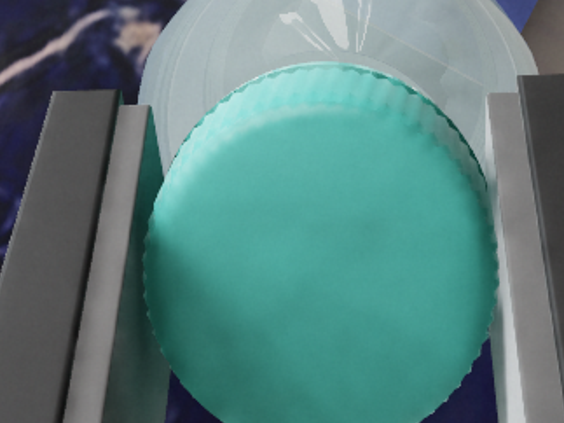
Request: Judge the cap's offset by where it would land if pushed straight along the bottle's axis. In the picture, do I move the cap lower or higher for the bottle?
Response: Move it higher in the picture.
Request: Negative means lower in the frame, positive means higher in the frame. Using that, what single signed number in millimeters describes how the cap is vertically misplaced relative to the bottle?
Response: -0.6 mm
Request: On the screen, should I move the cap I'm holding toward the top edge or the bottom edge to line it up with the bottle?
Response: top
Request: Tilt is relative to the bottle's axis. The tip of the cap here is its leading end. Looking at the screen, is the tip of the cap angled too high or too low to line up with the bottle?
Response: Too high
